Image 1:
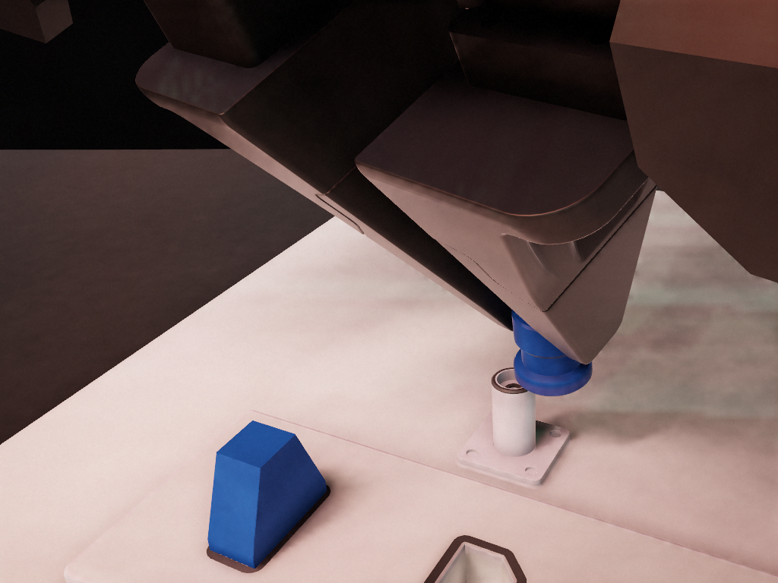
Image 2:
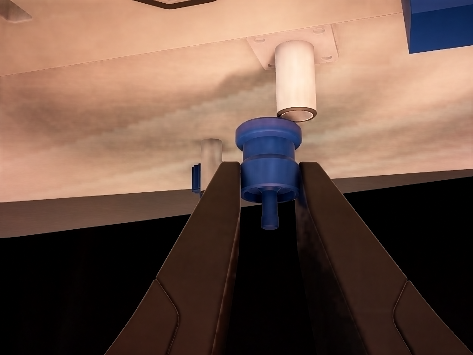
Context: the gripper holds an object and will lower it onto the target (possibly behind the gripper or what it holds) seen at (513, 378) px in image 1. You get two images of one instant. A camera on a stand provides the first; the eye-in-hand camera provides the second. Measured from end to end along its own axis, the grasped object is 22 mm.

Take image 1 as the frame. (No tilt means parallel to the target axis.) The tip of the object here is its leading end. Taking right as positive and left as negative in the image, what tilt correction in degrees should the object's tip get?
-4°

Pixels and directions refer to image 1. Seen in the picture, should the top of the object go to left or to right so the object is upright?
right

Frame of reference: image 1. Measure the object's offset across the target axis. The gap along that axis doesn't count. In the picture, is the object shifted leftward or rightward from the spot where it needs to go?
It's shifted rightward.

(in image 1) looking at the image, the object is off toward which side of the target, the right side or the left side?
the right side

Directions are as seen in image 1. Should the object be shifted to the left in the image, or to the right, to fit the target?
It should be shifted to the left.

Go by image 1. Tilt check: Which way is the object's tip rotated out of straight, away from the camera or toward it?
The tip is rotated 5° away from the camera.
